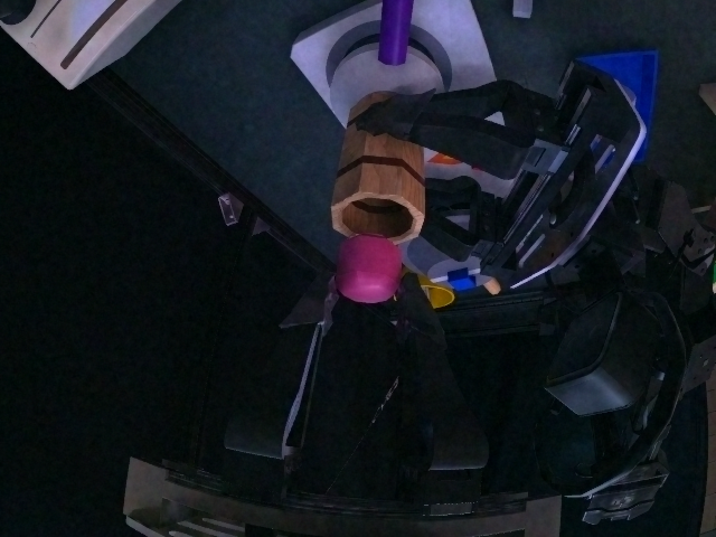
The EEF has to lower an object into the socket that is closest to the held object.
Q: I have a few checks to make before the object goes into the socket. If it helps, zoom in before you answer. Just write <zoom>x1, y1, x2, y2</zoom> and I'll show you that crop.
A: <zoom>280, 160, 450, 330</zoom>
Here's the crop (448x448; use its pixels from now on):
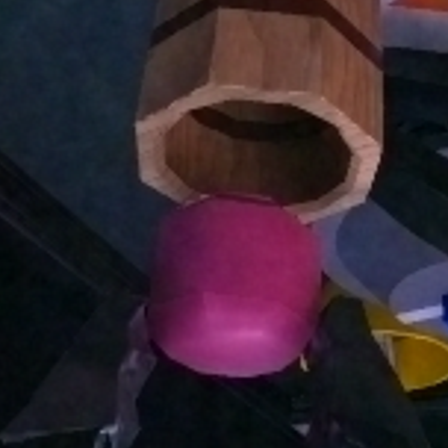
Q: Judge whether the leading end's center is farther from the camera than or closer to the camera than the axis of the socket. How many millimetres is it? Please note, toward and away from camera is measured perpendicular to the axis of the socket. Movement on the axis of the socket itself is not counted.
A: 2.4 mm farther
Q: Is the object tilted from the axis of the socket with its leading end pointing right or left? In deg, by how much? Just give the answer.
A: 0°
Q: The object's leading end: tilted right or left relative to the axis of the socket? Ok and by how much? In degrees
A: 0°
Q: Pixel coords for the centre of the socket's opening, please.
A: (255,164)
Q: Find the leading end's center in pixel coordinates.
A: (239,220)
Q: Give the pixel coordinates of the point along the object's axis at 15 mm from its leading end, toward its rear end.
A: (232,299)
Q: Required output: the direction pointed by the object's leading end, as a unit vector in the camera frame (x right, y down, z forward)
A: [0.10, -0.90, 0.43]
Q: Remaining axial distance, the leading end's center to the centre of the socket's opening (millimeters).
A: 10.3 mm
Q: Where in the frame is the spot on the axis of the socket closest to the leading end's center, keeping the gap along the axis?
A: (251,214)
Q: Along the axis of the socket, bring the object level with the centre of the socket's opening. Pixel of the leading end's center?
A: (244,171)
